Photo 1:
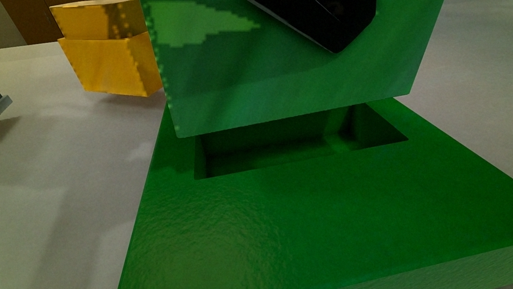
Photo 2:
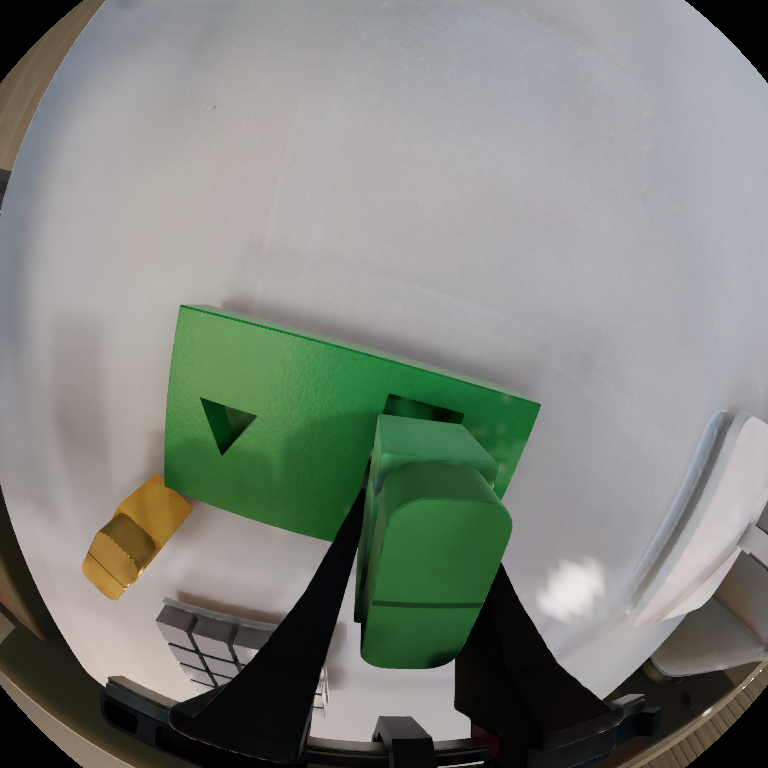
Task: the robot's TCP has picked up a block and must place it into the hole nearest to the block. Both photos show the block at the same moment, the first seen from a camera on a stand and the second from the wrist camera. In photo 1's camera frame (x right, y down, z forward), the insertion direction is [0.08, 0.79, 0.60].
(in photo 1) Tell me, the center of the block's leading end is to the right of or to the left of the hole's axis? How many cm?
left, 0.20 cm

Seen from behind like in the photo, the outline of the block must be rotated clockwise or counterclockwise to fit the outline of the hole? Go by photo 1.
clockwise

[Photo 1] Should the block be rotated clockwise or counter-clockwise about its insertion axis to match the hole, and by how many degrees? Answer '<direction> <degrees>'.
clockwise 7

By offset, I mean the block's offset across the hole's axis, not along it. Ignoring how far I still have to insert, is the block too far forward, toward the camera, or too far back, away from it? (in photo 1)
It's too far forward.

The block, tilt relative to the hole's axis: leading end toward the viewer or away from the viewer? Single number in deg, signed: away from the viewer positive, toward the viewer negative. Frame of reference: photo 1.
-1

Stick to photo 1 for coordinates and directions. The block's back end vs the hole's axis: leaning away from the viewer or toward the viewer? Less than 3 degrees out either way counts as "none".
none

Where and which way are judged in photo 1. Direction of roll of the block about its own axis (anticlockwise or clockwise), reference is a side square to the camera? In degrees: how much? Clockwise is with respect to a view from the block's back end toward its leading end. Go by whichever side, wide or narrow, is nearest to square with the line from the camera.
anticlockwise, 24 degrees

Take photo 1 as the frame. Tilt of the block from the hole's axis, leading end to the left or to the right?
left

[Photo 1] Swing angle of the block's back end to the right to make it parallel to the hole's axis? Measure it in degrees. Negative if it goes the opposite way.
-3
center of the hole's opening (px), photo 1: (290, 129)
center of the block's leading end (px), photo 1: (283, 90)
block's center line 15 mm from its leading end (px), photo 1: (285, 35)
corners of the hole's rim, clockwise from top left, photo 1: (195, 120), (355, 94), (410, 139), (193, 180)
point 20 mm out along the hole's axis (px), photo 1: (290, 70)
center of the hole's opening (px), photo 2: (404, 473)
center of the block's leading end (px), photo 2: (406, 496)
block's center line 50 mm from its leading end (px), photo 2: (425, 586)
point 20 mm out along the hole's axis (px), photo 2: (408, 498)
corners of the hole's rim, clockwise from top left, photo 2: (388, 393), (464, 413), (416, 537), (349, 524)
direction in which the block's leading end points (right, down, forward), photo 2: [-0.03, -0.16, 0.99]
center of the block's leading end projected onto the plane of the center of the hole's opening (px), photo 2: (403, 478)
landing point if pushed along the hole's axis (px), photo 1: (284, 131)

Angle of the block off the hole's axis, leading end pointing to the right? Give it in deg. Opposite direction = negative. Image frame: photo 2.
-1

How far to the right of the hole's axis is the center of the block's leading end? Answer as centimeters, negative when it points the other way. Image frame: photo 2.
-0.04
